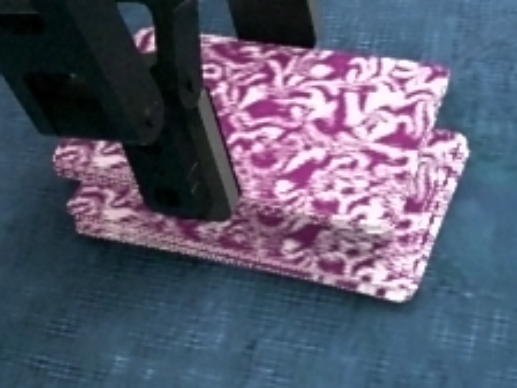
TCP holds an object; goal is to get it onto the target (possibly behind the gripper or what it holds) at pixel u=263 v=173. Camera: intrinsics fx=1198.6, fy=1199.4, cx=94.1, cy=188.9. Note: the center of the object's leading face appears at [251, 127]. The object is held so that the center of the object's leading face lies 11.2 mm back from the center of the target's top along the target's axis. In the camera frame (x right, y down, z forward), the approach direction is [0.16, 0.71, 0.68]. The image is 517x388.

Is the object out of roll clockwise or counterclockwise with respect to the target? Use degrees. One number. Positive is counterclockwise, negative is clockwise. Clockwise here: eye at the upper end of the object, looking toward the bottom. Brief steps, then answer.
Across its bottom, its midline runs from [98, 105] to [423, 153]
Matched to the target, that would run from [99, 104] to [423, 154]
So it's rolled about 1° counterclockwise
Answer: +1

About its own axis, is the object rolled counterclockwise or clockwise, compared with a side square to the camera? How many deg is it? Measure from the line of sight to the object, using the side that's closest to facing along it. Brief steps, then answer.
Across its bottom, its midline runs from [98, 105] to [423, 153]
Square to the camera, that would run from [84, 151] to [425, 103]
So it's rolled about 24° clockwise
Answer: Clockwise, 24°

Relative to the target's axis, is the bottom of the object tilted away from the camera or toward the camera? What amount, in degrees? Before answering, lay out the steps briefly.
Bottom at [251, 127]
10 mm back along its center line: [247, 98]
If it were straight, that would be at [248, 98]
The difference has a component of 0.1 px away from the camera
At about 2.56 px/mm, that's 0.1 / 2.56 = 0.0 mm
Its upper end leans asin(0.0 / 10) = 0° that way
Answer: 0°

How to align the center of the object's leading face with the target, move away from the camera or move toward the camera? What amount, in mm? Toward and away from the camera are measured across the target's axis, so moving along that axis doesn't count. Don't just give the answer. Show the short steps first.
Bottom at [251, 127], target at [263, 173]
Gap along the axis ≈ 11.2 mm
Pushed straight on, it lands at [254, 159]
Its miss has a component of 14.3 px away from the camera
Scale that way ≈ 2.61 px/mm
Offset = 14.3 / 2.61 = 5.5 mm
Answer: Toward, 5.5 mm

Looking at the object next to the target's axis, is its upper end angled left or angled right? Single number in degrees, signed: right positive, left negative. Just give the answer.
-2

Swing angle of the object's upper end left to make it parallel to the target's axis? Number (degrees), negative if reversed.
-2

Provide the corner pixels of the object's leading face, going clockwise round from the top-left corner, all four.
[139, 40], [451, 78], [393, 238], [53, 177]

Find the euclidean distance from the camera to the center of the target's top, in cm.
31.5 cm

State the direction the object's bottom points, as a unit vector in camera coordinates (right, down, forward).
[0.19, 0.71, 0.68]
